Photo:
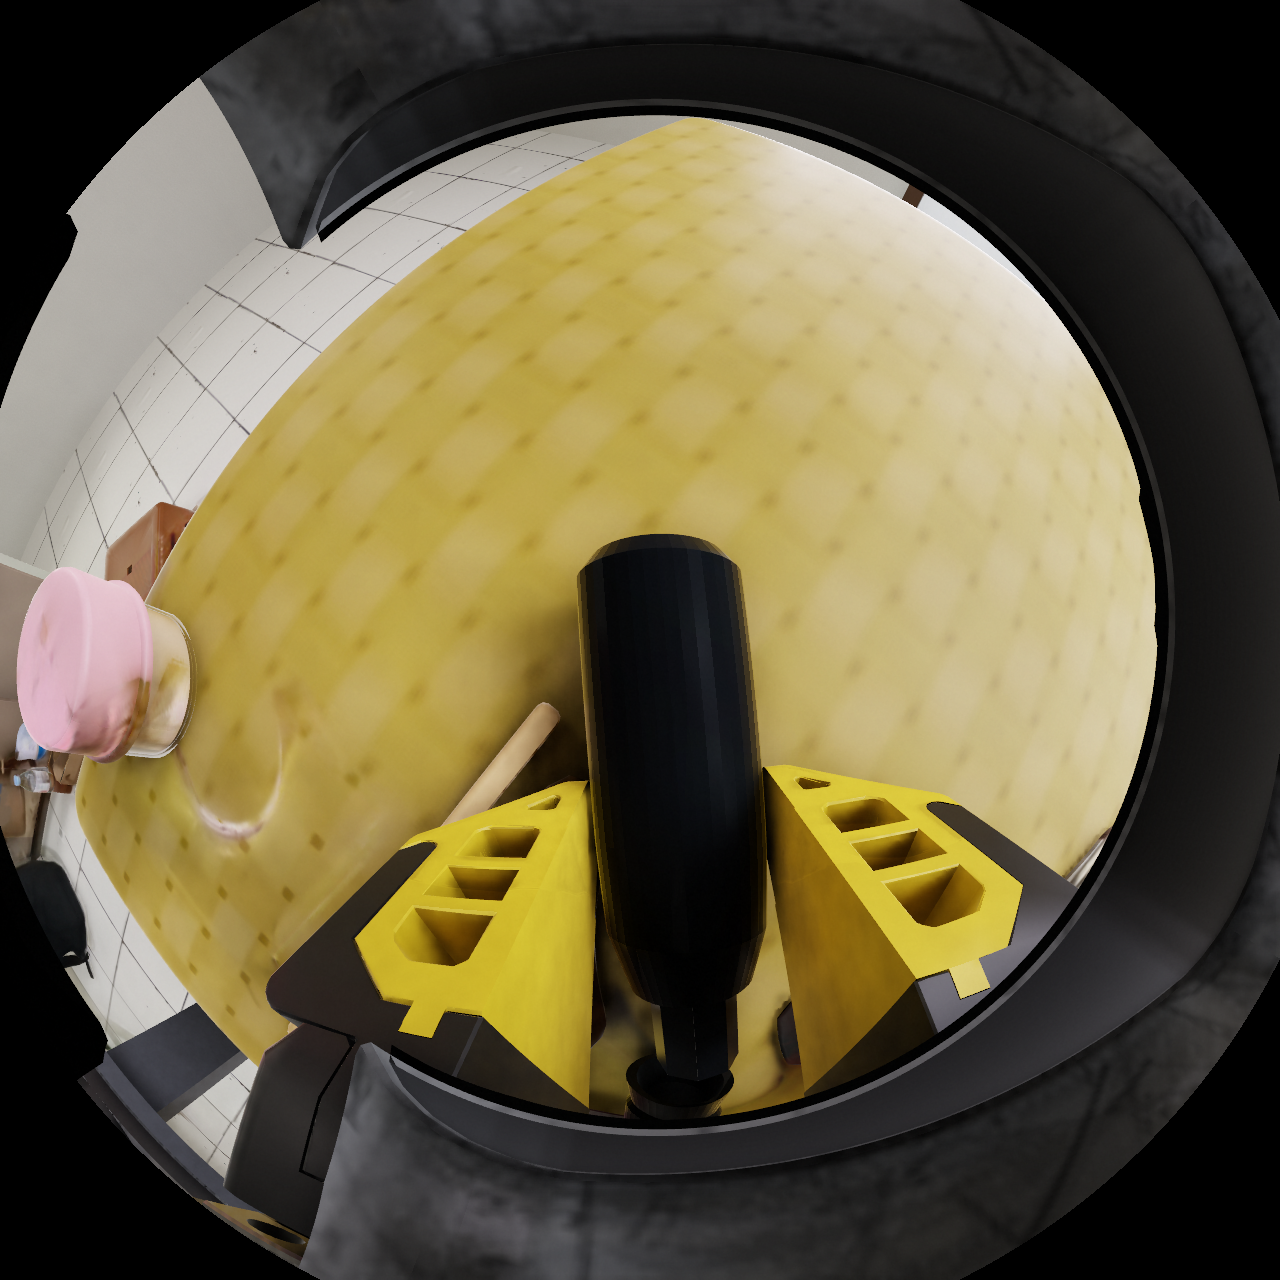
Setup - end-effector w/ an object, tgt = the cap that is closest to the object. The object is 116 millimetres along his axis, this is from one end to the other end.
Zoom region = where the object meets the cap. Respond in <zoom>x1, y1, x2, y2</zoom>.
<zoom>490, 830, 910, 1250</zoom>
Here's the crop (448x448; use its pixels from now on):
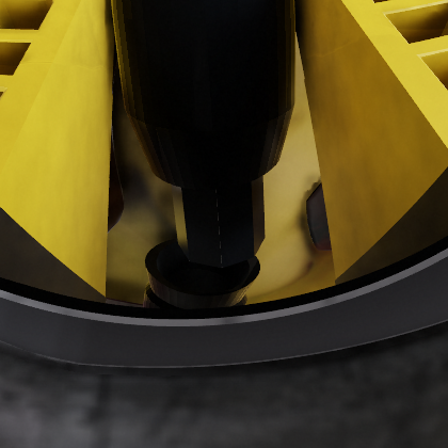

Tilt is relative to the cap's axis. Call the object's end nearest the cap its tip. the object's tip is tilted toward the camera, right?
no
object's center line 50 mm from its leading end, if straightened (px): (257, 41)
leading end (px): (221, 242)

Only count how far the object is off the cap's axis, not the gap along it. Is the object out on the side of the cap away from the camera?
No

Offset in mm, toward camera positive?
2 mm
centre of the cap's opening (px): (203, 264)

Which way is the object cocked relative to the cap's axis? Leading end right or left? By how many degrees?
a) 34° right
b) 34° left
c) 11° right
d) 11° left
c

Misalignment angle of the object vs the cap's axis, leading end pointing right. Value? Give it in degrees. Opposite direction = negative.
11
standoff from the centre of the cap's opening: 9 mm
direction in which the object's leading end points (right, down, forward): [0.08, 0.98, -0.16]
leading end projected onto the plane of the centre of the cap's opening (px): (215, 270)
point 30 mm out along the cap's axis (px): (222, 163)

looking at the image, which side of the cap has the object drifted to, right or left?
right

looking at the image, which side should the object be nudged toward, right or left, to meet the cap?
left
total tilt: 11°
